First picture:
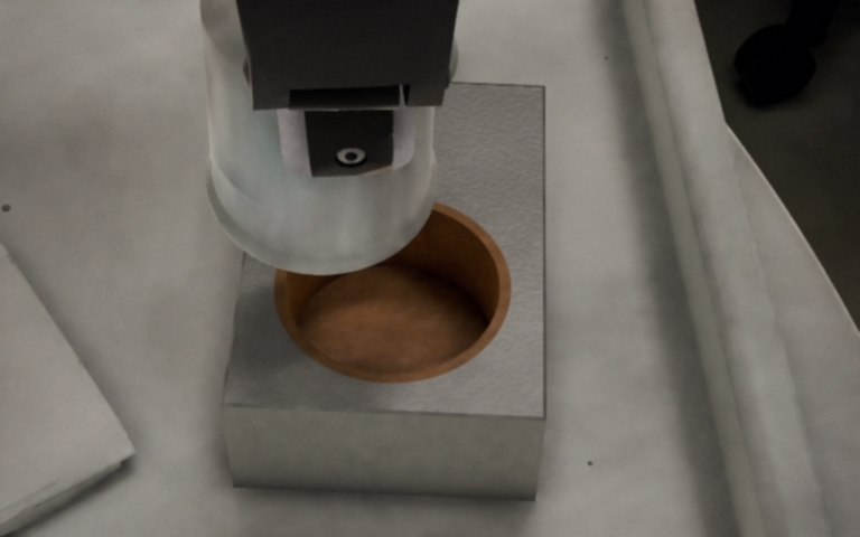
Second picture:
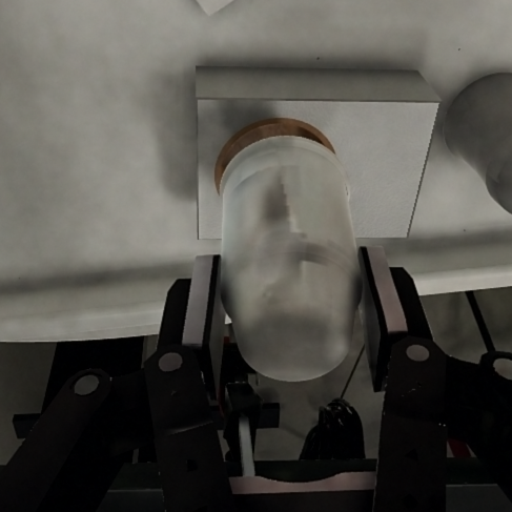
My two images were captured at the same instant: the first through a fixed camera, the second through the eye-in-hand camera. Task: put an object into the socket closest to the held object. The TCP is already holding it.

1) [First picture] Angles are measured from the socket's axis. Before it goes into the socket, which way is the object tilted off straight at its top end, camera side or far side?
Camera side

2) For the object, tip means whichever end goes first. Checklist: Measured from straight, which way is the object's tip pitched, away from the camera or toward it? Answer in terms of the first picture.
The tip is pitched 5° away from the camera.

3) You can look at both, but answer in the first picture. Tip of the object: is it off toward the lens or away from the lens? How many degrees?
Away from the lens, 5°

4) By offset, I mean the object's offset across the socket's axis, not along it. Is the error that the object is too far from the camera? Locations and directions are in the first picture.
No

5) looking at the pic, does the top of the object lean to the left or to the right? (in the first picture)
right

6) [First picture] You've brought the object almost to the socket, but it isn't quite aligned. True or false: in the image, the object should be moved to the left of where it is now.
False
